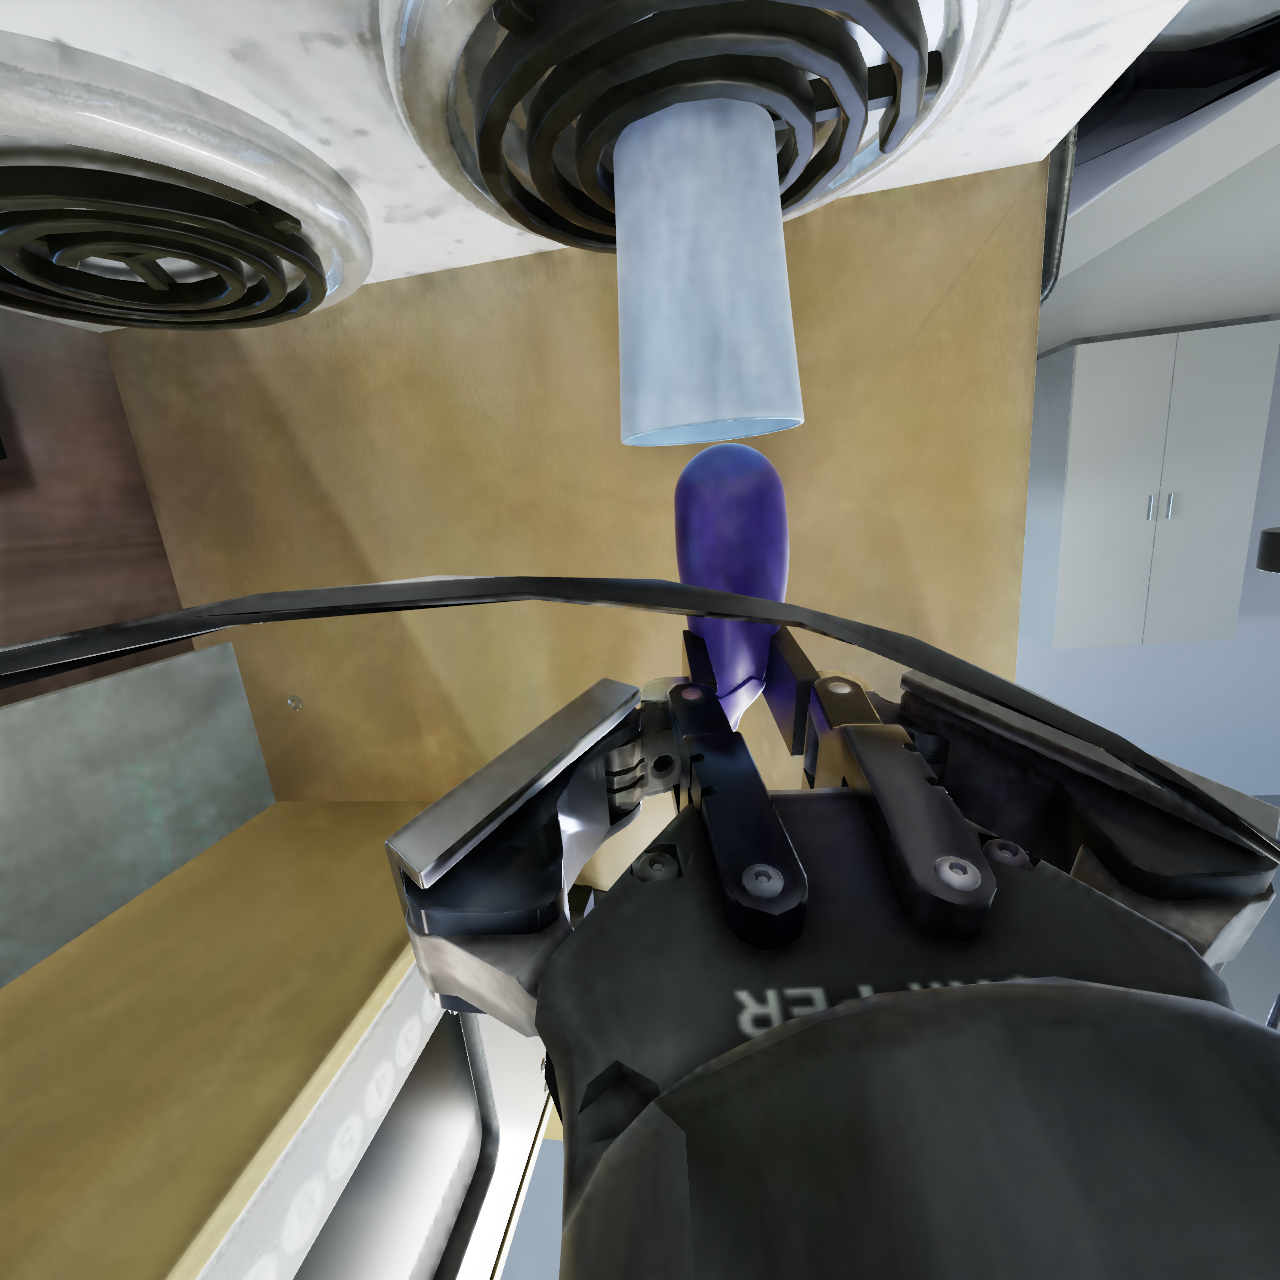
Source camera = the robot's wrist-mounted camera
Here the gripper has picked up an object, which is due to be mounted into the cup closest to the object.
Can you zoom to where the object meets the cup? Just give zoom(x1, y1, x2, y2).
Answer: zoom(530, 310, 990, 770)
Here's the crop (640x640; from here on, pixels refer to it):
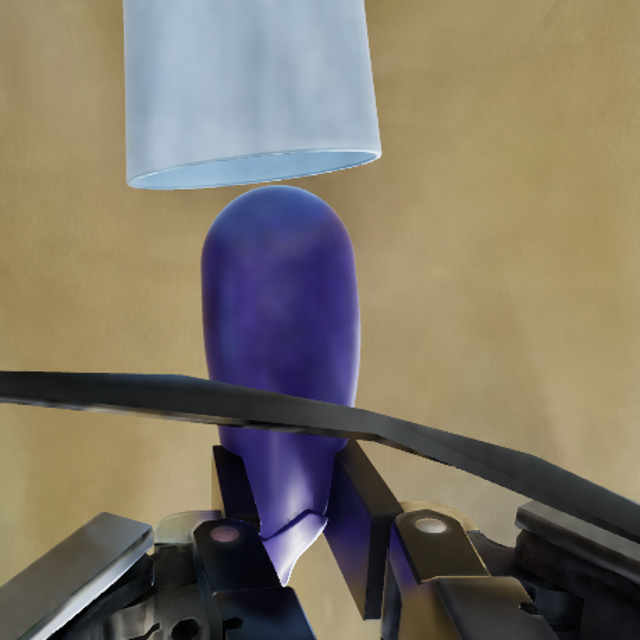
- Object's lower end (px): (270, 185)
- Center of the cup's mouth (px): (251, 171)
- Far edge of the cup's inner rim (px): (253, 182)
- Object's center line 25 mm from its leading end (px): (277, 315)
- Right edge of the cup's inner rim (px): (375, 157)
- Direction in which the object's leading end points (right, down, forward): [-0.10, -0.95, -0.31]
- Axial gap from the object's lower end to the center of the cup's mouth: 3 mm
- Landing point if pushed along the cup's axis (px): (269, 169)
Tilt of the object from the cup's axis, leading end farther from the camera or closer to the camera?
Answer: Closer
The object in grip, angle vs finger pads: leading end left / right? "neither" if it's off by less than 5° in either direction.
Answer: neither
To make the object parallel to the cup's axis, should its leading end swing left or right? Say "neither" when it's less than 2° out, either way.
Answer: neither
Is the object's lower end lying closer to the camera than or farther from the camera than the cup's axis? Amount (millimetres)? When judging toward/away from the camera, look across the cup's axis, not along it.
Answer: Can't tell exactly from this view: somewhere between 5 mm closer and 7 mm farther. A closer look or another angle would help.
